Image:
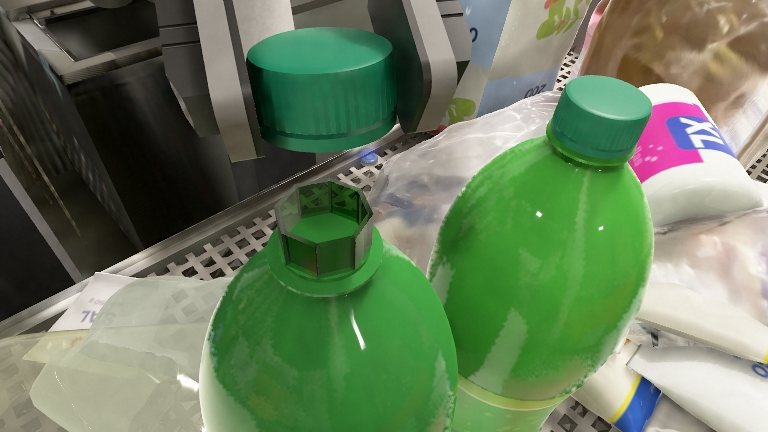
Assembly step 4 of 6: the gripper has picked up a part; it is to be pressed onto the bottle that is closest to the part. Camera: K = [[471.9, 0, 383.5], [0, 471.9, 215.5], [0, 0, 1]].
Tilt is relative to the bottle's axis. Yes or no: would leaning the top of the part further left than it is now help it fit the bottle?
no

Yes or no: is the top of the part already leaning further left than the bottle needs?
yes

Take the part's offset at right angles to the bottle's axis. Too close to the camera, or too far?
Too far.

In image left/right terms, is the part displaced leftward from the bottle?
No

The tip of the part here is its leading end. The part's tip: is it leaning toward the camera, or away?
toward
